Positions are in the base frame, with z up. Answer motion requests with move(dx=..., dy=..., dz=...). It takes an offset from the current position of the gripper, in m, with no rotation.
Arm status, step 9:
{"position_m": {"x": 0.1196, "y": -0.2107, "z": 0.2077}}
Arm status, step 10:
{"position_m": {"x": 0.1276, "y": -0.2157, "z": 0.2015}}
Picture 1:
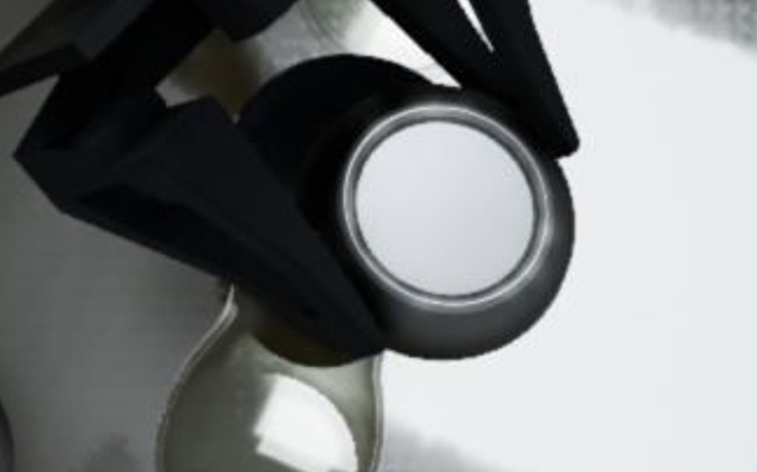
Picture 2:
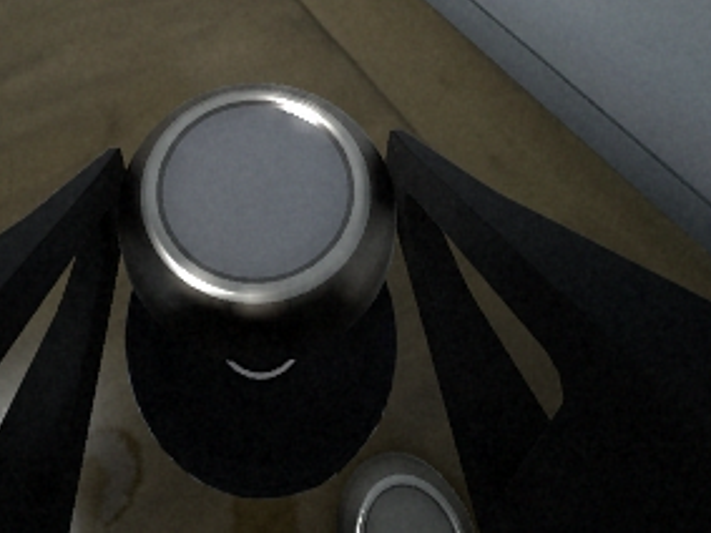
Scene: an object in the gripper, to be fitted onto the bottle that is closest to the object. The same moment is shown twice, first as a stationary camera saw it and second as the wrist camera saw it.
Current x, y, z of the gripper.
{"x": 0.1276, "y": -0.2157, "z": 0.2015}

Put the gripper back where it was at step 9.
move(dx=-0.0080, dy=0.0050, dz=0.0062)
